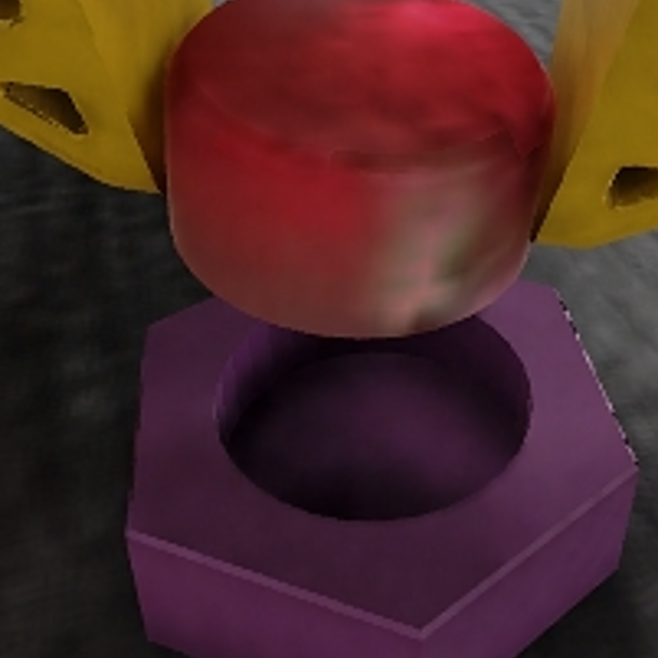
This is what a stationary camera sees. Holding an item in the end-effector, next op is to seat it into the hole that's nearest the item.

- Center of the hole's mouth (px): [375, 389]
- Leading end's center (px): [353, 219]
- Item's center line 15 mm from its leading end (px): [367, 76]
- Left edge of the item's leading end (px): [172, 208]
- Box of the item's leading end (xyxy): [171, 123, 529, 348]
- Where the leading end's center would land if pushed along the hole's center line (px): [355, 411]
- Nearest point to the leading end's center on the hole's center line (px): [375, 200]
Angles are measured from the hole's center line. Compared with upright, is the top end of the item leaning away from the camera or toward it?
toward
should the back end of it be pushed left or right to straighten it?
left
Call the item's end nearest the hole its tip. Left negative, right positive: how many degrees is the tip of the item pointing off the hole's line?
-5°
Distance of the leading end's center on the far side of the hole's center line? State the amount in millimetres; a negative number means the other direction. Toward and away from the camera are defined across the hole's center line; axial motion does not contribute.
-3.2
